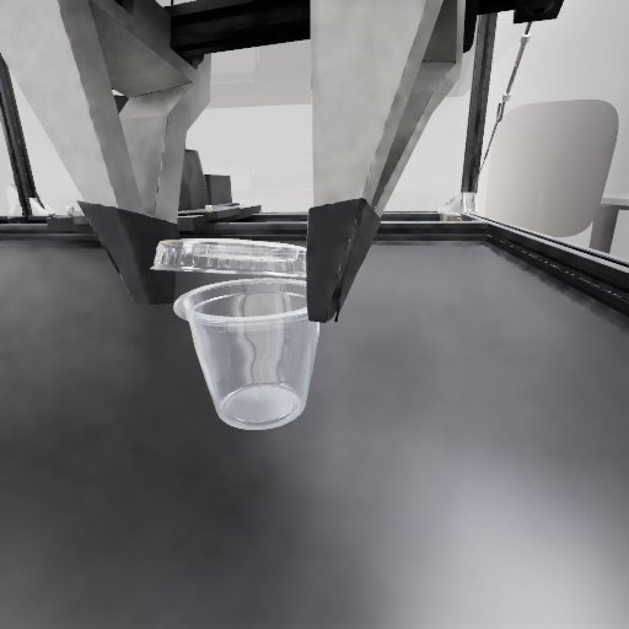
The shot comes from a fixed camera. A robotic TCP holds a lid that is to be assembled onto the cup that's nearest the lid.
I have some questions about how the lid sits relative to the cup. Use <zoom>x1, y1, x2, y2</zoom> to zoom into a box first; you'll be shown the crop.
<zoom>0, 130, 340, 470</zoom>
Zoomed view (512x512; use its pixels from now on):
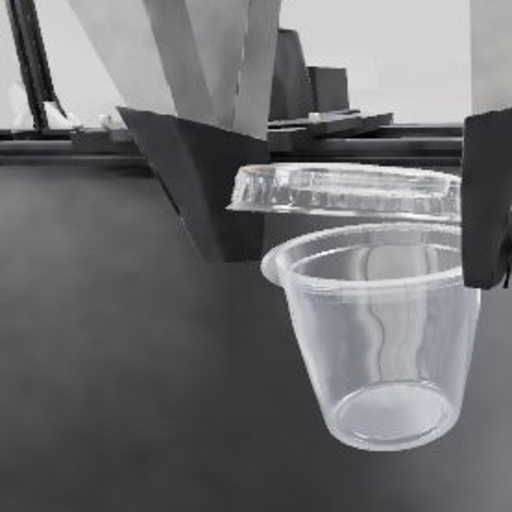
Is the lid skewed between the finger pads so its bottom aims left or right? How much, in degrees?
0.0°
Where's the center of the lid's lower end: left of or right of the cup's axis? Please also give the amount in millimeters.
left, 3.2 mm
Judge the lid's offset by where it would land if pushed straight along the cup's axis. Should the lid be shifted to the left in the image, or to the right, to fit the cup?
It should be shifted to the right.
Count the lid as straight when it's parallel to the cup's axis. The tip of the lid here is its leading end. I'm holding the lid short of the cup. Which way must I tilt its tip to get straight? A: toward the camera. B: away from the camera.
B
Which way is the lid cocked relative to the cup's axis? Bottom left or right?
left
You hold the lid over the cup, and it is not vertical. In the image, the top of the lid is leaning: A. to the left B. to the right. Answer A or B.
B
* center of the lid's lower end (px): (363, 216)
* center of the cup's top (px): (383, 248)
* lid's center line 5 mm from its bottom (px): (364, 189)
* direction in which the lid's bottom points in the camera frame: [-0.06, 0.99, 0.10]
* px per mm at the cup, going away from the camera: 1.4
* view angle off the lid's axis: 89.6°
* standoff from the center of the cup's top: 5.9 mm
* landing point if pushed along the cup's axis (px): (366, 247)
